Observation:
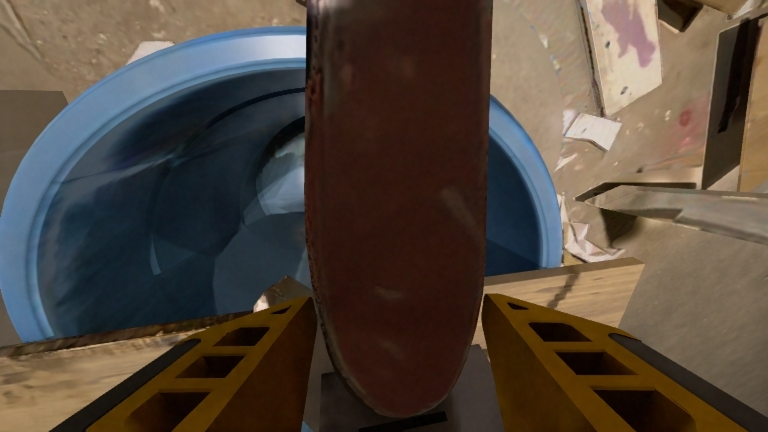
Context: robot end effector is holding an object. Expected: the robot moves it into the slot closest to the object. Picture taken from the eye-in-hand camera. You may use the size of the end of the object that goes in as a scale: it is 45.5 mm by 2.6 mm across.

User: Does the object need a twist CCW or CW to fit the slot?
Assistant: It needs a 12° twist CCW.
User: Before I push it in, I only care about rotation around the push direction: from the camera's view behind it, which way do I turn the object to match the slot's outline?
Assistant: Counterclockwise
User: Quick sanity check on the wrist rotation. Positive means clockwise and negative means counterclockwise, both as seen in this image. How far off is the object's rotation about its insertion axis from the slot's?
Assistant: 12°
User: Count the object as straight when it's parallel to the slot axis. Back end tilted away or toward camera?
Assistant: toward
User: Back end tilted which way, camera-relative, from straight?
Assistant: Toward the camera.
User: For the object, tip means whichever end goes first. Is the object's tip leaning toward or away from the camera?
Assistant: It's leaning away from the camera.
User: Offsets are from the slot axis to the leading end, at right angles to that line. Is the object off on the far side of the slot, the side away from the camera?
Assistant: No
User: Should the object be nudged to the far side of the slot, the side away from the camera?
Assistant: Yes
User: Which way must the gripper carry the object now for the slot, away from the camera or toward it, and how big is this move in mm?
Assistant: Away from the camera, 2 mm.
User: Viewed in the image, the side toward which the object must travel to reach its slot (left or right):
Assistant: Right
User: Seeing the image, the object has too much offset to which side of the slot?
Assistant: The left
